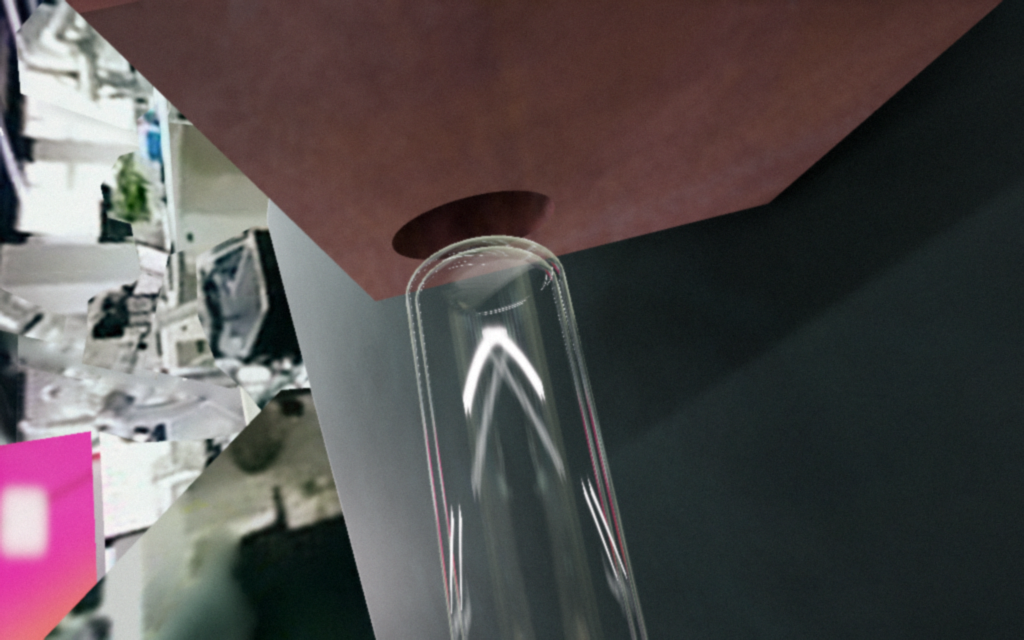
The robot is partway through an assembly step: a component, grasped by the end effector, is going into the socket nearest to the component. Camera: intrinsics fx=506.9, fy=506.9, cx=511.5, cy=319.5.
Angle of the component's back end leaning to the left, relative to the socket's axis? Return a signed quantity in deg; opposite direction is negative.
+4
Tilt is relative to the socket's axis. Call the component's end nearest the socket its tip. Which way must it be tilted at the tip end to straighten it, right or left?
left
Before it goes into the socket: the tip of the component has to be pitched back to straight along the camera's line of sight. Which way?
Toward the lens
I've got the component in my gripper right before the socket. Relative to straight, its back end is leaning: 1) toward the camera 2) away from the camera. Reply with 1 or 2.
1
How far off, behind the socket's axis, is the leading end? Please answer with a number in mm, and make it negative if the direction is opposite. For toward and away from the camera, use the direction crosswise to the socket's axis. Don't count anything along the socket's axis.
+2.3
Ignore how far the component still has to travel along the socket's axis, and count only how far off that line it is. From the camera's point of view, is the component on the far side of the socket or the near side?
The far side
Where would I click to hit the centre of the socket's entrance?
(474, 228)
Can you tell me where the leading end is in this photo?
(478, 246)
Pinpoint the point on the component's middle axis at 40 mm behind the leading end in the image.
(538, 579)
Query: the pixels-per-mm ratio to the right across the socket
7.9
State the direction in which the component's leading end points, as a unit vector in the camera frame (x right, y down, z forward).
[-0.18, -0.94, 0.28]
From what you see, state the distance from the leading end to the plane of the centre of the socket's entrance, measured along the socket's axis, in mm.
1.6 mm
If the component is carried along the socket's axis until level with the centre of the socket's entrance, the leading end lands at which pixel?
(475, 235)
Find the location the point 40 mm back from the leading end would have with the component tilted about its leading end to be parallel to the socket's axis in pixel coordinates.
(562, 566)
